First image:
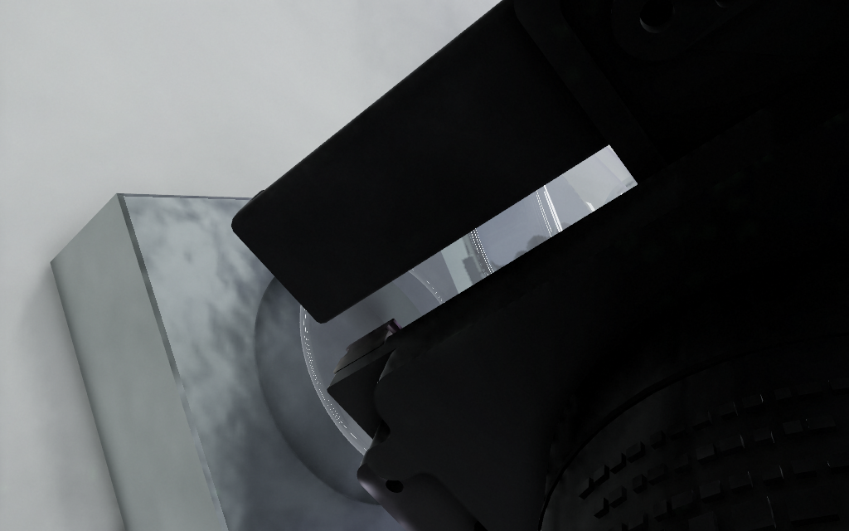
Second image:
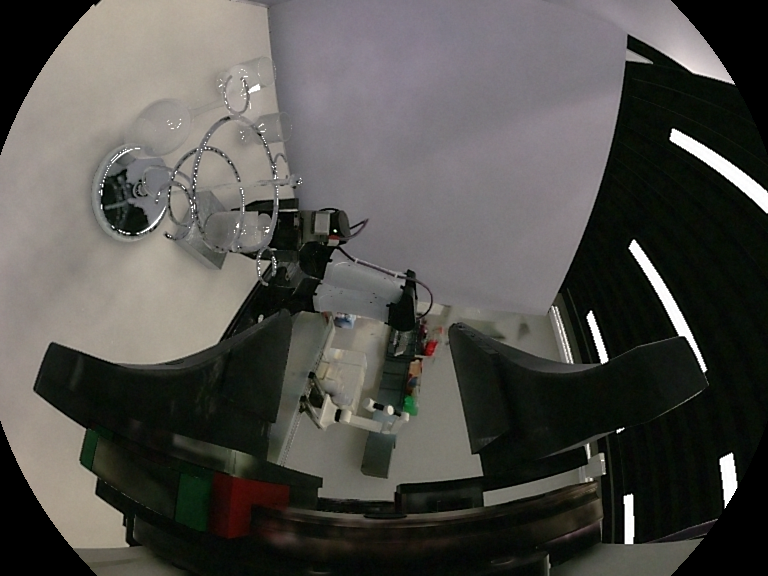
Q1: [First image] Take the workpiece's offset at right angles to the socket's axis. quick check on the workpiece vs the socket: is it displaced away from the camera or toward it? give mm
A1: away from the camera, 3.7 mm
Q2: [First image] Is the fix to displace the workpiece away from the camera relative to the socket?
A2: No
